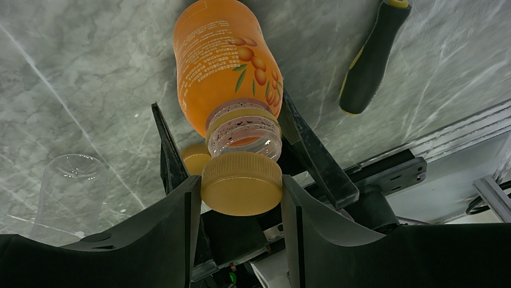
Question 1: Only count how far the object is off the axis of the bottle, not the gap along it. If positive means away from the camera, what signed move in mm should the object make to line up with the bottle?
-6.3 mm
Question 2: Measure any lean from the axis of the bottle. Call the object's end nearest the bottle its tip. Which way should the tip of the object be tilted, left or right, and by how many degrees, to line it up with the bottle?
Left, 12 degrees
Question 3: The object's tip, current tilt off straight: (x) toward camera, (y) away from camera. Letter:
y
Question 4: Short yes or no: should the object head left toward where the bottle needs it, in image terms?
No
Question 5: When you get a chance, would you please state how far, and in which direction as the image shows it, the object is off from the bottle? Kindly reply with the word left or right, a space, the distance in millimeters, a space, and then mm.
left 5.5 mm
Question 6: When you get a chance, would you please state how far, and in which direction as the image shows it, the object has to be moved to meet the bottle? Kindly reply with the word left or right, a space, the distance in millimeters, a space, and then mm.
right 5.5 mm
